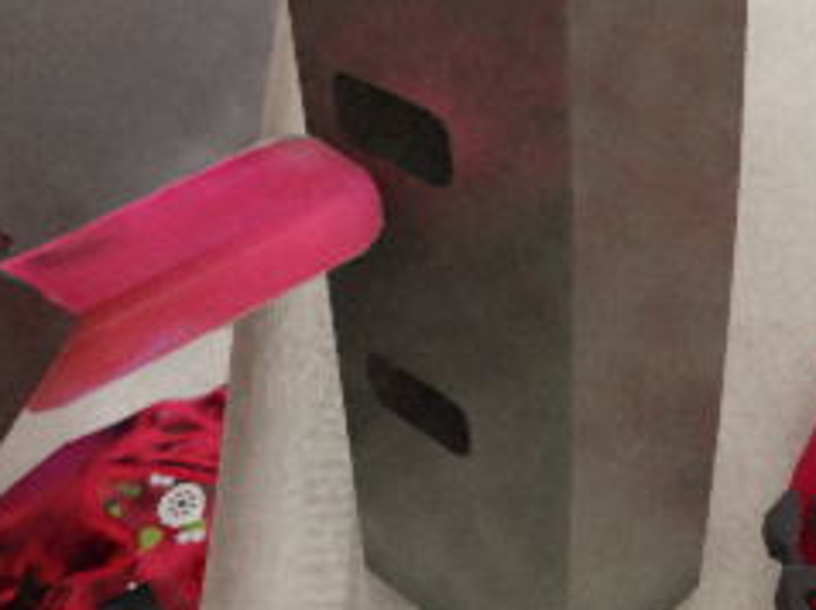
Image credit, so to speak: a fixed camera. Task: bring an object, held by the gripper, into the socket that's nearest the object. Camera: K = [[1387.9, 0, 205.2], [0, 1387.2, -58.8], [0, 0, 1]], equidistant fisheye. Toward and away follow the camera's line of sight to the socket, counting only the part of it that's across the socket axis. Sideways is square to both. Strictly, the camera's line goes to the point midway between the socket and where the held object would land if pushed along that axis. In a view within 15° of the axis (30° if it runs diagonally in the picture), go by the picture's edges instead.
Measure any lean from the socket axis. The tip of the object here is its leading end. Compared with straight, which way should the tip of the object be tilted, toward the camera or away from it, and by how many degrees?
Away from the camera, 3°
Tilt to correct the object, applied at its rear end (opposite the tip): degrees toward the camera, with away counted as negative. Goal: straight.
3°
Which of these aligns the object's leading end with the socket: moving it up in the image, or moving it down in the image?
Up
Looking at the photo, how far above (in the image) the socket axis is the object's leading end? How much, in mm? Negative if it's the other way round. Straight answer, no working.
-2.9
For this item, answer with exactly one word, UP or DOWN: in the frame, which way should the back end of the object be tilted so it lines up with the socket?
DOWN
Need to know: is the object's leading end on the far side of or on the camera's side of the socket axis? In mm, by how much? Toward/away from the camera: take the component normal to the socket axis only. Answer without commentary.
Far side, 9.5 mm
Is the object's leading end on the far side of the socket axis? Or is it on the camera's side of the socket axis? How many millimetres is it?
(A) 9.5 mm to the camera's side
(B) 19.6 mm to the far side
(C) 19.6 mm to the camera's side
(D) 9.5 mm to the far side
D
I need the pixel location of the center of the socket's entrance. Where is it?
(390, 128)
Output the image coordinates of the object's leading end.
(347, 177)
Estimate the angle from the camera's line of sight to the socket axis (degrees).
57°
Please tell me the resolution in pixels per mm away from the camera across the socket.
3.7
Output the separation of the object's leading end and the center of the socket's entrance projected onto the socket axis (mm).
4.9 mm
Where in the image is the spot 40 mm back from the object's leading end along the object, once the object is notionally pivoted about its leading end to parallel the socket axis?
(132, 305)
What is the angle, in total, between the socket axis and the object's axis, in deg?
5°
